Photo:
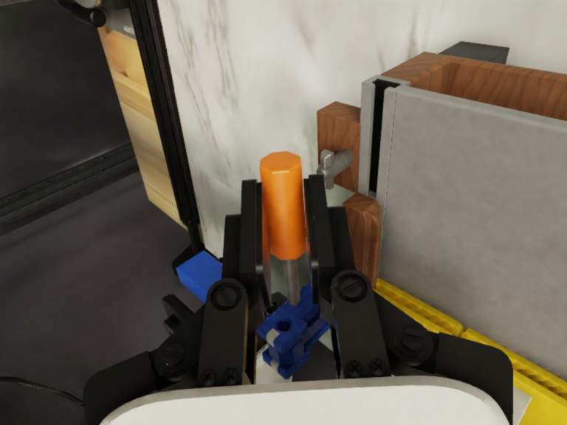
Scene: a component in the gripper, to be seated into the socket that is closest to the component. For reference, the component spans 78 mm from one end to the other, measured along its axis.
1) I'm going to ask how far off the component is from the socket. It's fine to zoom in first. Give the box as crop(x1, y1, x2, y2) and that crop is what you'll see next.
crop(250, 250, 370, 370)
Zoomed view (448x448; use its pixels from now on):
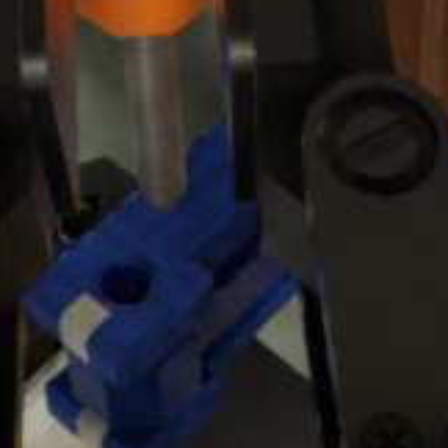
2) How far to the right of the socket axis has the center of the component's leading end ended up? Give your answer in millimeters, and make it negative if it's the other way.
6.1
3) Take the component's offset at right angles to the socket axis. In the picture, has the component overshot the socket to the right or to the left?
It has overshot to the right.
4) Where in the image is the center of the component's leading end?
[164, 203]
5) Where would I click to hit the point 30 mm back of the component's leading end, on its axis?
[147, 30]
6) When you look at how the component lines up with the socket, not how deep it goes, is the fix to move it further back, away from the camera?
Yes
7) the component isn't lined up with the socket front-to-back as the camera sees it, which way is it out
forward, toward the camera
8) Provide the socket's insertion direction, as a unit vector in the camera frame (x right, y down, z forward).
[0.07, 0.79, 0.61]
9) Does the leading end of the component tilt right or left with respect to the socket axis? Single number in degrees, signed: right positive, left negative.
1
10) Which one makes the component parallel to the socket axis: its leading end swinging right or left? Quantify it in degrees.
left, 1°
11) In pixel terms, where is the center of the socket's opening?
[124, 279]
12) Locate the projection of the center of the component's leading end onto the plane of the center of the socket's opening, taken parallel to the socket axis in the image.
[170, 284]
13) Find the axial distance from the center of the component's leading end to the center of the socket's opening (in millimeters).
16.5 mm
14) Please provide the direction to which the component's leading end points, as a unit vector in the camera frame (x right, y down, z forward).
[0.08, 0.80, 0.60]
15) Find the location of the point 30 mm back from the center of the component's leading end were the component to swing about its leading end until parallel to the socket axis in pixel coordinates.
[150, 32]
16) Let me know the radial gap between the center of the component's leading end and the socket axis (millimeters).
6.3 mm
